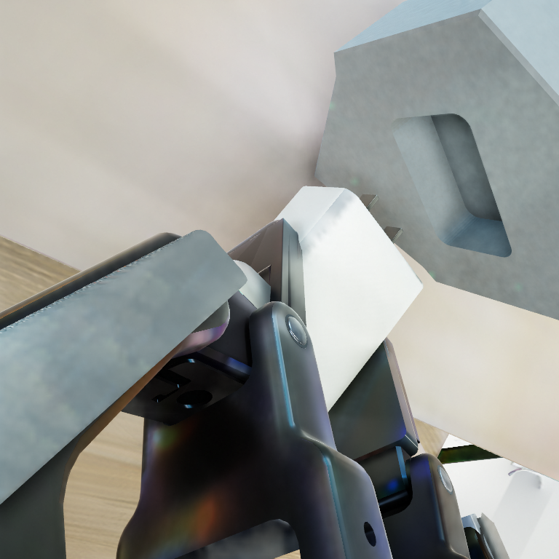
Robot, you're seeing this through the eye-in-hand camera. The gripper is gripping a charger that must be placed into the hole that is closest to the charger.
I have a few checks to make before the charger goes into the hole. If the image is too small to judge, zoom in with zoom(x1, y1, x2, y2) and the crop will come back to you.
zoom(219, 50, 559, 390)
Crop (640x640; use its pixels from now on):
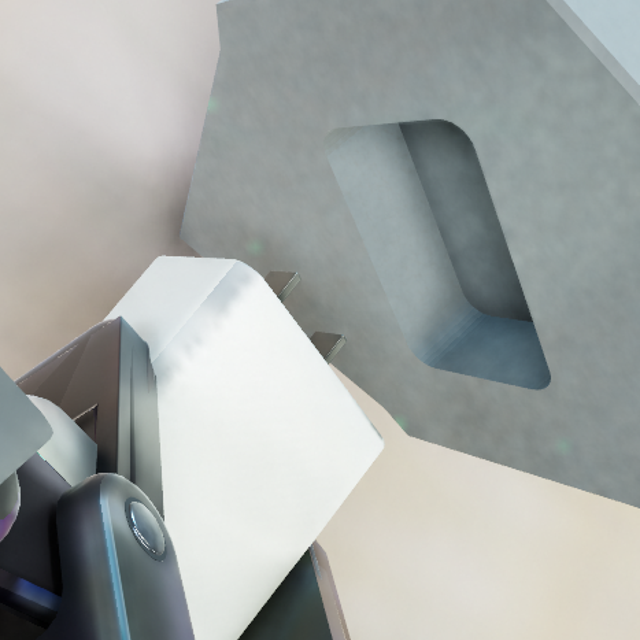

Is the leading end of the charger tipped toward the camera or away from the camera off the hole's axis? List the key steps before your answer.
If it were straight, the charger would be seen about 62° from end-on
It's seen about 66° from end-on
Its tail end leans 66 - 62 = 4° away from the camera, so its leading end points toward the camera
Final answer: Toward

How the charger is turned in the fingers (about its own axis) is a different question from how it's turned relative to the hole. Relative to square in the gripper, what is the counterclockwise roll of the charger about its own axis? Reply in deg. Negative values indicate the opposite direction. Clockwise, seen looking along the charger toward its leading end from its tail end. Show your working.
Across its leading end, its midline runs from [283, 269] to [334, 338]
Square in the fingers, that would run from [282, 269] to [335, 338]
So it's rolled about 2° clockwise
Final answer: -2

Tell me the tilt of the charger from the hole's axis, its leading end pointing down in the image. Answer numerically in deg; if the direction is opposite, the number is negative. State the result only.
-10

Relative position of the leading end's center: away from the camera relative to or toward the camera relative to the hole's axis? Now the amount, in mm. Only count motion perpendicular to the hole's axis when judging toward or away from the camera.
Away, 16.3 mm

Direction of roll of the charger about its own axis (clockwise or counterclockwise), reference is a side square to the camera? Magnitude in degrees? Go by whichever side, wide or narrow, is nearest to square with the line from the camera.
Clockwise, 35°

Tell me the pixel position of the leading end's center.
[309, 305]

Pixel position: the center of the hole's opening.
[435, 260]

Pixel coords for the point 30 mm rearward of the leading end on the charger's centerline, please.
[181, 466]

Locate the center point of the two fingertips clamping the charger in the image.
[169, 460]

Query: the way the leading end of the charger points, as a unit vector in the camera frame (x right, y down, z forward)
[0.62, -0.76, 0.18]

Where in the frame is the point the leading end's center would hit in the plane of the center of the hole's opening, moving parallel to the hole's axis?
[350, 269]
